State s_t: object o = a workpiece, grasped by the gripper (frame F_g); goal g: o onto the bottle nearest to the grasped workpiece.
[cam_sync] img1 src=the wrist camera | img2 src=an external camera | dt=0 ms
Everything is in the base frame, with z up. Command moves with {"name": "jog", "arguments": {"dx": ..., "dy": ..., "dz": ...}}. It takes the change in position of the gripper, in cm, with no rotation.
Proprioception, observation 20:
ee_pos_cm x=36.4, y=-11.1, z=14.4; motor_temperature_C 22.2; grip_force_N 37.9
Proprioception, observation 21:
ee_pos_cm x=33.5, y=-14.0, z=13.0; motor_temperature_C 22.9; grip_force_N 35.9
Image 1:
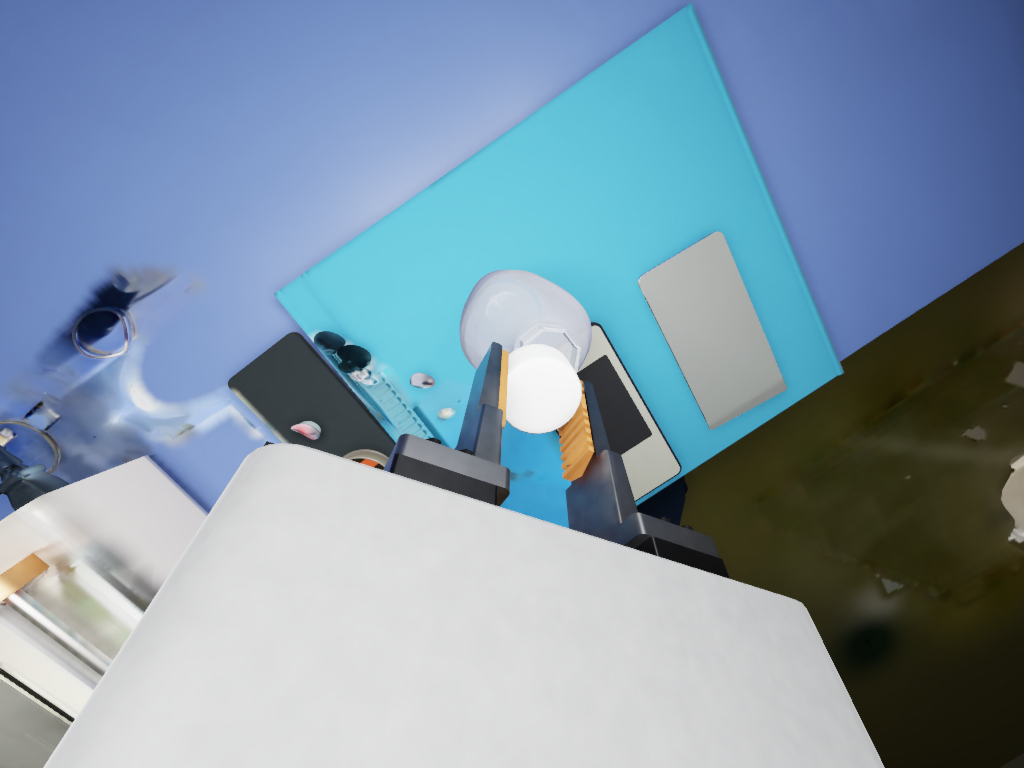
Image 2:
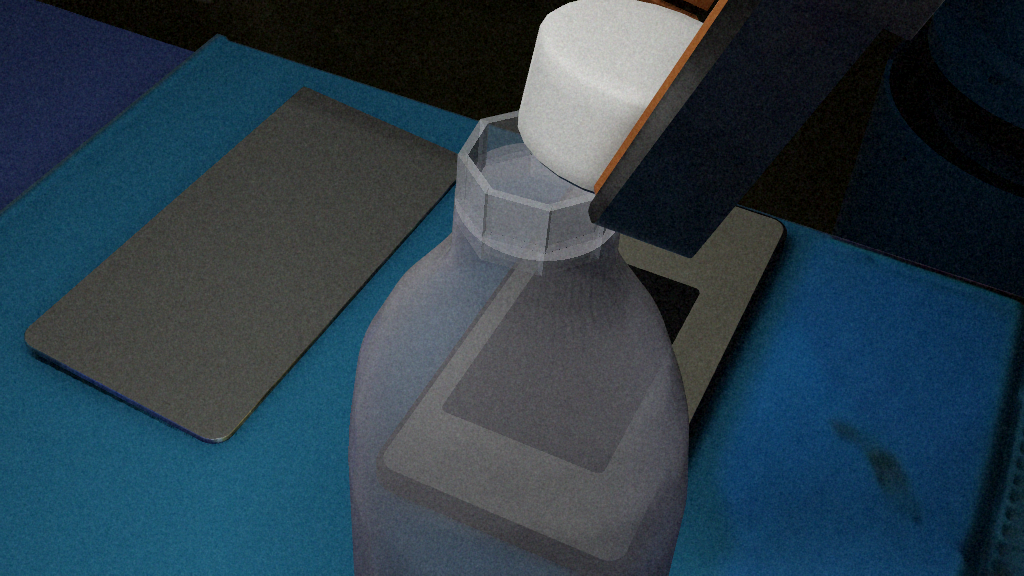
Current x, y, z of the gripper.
x=33.5, y=-14.0, z=13.0
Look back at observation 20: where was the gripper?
x=36.4, y=-11.1, z=14.4
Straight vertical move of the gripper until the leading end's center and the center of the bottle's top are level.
{"name": "jog", "arguments": {"dx": 0.0, "dy": 0.0, "dz": -0.4}}
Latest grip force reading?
35.9 N
